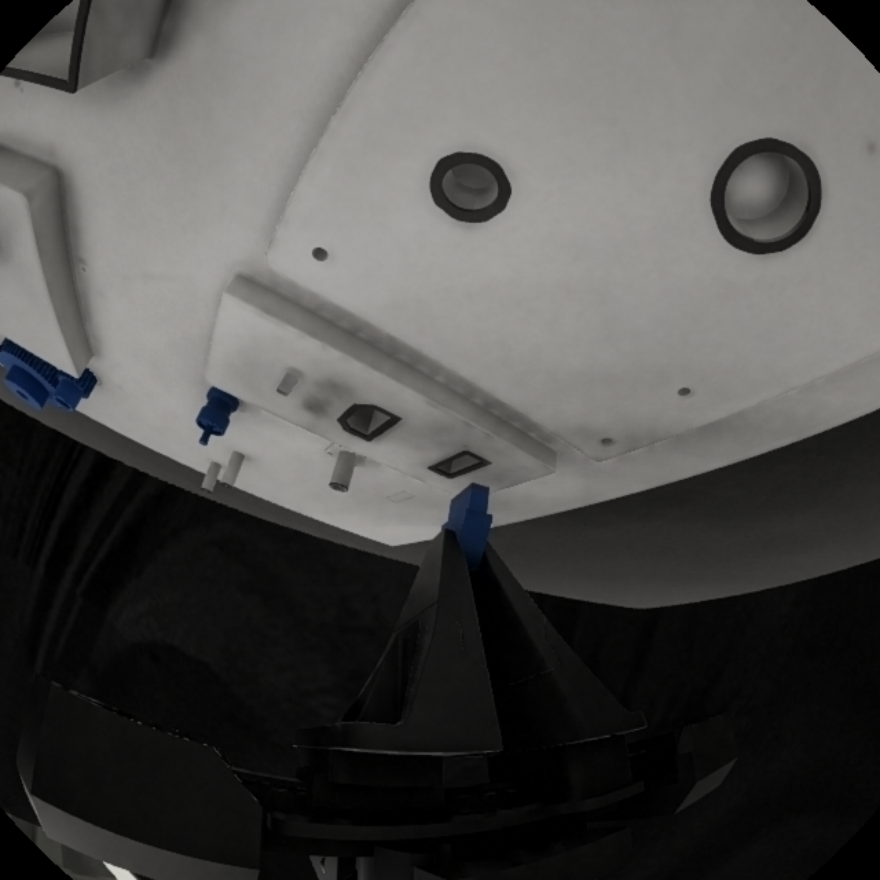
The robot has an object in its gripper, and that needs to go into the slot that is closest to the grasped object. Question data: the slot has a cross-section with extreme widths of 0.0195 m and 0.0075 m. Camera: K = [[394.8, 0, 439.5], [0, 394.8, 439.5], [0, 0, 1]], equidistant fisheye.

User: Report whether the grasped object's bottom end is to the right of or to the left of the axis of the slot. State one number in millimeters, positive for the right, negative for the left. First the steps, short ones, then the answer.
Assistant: Leading end at (469, 494), slot at (457, 465)
Gap along the axis ≈ 10.0 mm
Pushed straight in, it lands at (473, 468)
Its miss has a component of 15.5 px to the right
Scale that way ≈ 2.81 px/mm
Offset = 15.5 / 2.81 = 5.5 mm
=> 5.5
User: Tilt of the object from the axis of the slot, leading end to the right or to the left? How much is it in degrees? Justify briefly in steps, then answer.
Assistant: Leading end at (469, 494)
10 mm back along its center line: (465, 521)
If it were straight, that would be at (465, 521)
The difference has a component of 0.6 px to the right
At about 2.98 px/mm, that's 0.6 / 2.98 = 0.2 mm
Its tail end leans asin(0.2 / 10) = 1° that way, so its leading end points to the left
=> Left, 1°
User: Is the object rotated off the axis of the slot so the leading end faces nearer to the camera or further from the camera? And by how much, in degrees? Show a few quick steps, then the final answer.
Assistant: If it were straight, the object would be seen about 69° from end-on
It's seen about 66° from end-on
Its tail end leans 69 - 66 = 3° nearer to the camera, so its leading end points further from the camera
=> Further, 3°
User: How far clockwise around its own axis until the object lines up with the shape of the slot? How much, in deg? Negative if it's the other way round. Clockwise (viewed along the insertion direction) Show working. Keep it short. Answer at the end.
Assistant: Across its leading end, its midline runs from (460, 491) to (477, 496)
Matched to the slot, that would run from (462, 490) to (476, 497)
So it's rolled about 15° anticlockwise
=> 15
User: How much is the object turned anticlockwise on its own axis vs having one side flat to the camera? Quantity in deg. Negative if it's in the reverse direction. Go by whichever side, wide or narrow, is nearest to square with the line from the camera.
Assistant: -22
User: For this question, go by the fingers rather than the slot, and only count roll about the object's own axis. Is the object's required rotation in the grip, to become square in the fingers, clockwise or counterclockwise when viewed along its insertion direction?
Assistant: Clockwise
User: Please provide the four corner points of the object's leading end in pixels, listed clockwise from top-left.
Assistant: (450, 500), (472, 482), (489, 487), (466, 504)
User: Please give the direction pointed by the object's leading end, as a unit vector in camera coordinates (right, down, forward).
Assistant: [0.15, -0.85, 0.51]
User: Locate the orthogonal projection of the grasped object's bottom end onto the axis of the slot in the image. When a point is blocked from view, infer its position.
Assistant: (453, 491)
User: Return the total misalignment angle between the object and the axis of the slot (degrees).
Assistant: 3°
